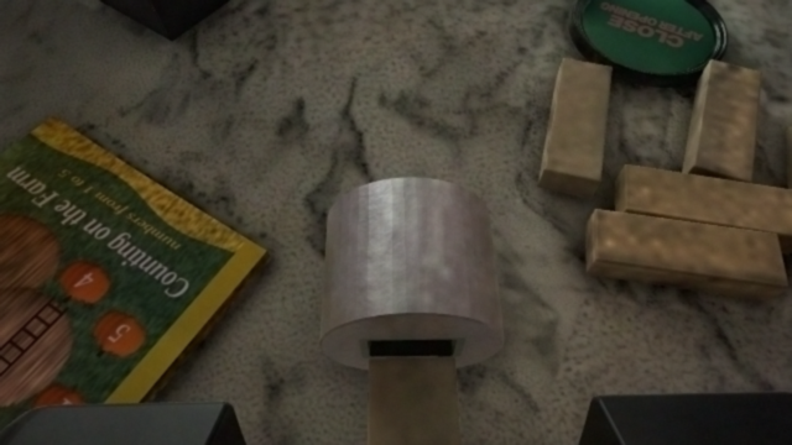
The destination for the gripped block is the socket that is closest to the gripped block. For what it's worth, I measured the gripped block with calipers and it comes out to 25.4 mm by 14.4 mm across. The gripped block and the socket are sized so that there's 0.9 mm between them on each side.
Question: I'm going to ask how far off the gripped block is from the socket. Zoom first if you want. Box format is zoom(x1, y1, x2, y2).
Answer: zoom(330, 255, 520, 445)
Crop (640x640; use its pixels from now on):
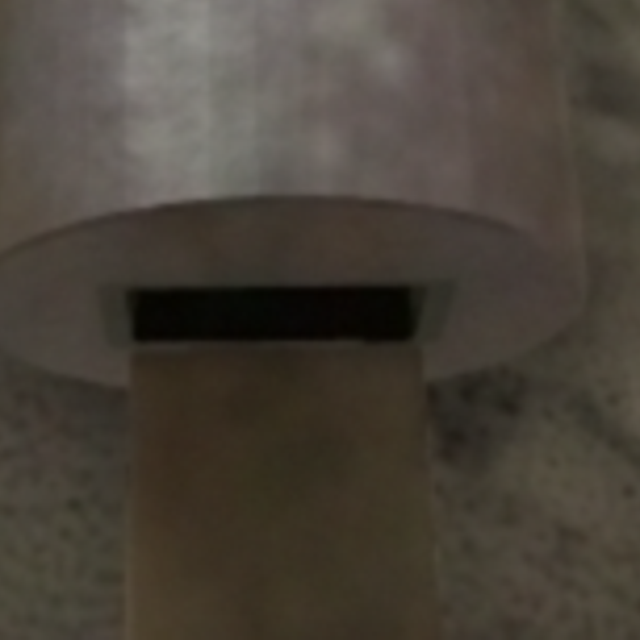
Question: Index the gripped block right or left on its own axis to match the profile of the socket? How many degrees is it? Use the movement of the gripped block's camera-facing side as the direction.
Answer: Right, 2 deg
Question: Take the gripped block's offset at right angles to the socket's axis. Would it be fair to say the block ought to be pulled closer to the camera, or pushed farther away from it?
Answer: pushed
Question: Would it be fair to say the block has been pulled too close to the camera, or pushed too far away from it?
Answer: pulled
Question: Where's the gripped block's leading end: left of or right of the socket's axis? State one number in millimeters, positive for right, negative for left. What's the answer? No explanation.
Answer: 0
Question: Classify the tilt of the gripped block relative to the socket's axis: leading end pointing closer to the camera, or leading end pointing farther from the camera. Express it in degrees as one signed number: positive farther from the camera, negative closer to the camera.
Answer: +1
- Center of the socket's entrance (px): (275, 315)
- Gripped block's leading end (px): (276, 367)
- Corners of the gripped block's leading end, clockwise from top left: (128, 345), (423, 338), (415, 386), (142, 393)
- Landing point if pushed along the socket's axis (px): (275, 305)
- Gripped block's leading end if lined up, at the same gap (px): (276, 375)
